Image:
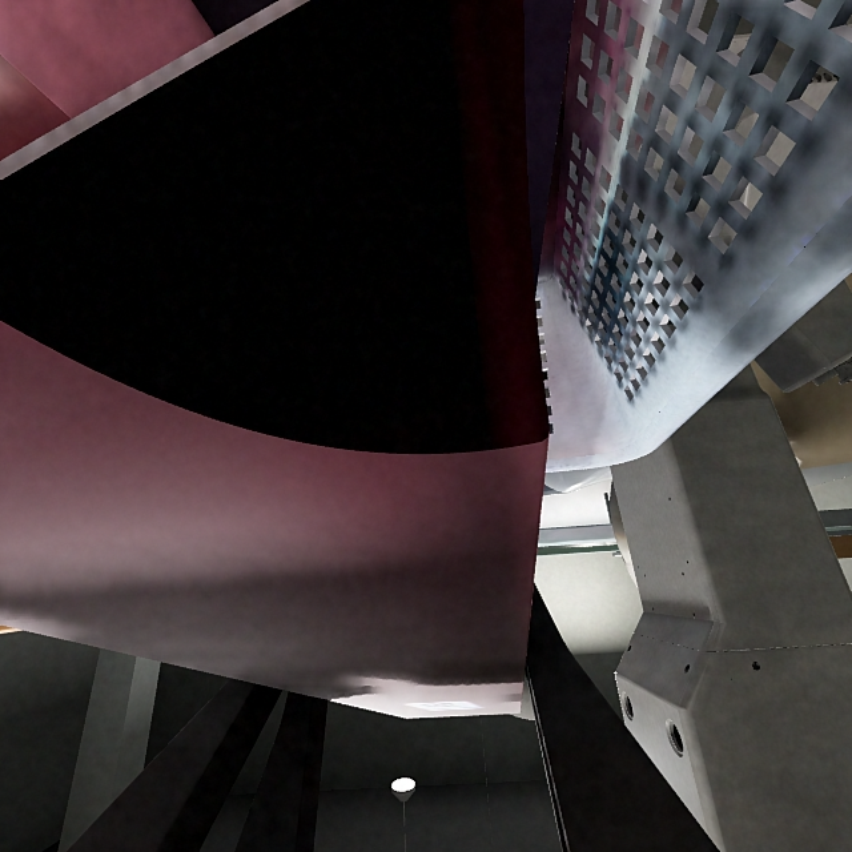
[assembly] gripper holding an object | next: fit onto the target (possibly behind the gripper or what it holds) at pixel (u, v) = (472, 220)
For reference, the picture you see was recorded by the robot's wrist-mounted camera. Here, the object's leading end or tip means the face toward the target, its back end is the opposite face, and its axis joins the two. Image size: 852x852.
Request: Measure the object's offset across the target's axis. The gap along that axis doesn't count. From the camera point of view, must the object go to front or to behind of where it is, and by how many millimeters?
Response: To front, 19.3 mm
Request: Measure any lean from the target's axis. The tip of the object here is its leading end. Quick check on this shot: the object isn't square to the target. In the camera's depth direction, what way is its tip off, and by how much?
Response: Away from the camera, 17°
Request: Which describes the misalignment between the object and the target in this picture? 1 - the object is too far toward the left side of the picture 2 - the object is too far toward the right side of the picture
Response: 1
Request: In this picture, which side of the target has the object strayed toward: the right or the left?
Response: It has strayed toward the left.
